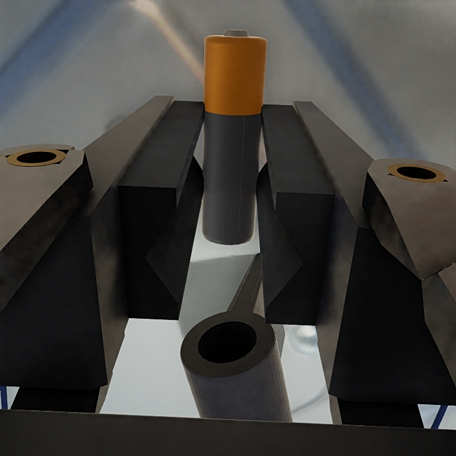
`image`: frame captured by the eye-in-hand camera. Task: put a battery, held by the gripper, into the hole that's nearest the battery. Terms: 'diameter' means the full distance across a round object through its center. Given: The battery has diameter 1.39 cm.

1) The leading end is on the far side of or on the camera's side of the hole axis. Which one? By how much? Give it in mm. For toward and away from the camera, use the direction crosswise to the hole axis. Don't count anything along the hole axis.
Far side, 7.8 mm
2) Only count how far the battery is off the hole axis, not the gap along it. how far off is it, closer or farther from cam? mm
farther, 7.8 mm
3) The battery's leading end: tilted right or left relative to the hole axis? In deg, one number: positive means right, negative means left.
-14
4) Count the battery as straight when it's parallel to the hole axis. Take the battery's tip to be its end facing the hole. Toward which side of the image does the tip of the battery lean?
Left
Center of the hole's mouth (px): [227, 341]
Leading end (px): [227, 236]
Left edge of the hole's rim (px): [197, 348]
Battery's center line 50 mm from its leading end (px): [236, 32]
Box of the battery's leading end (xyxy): [201, 225, 254, 248]
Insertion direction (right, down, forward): [0.20, 0.87, 0.45]
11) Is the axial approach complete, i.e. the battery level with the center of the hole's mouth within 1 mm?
No
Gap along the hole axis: 27.8 mm
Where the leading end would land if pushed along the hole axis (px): [246, 317]
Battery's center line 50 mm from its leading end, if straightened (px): [181, 37]
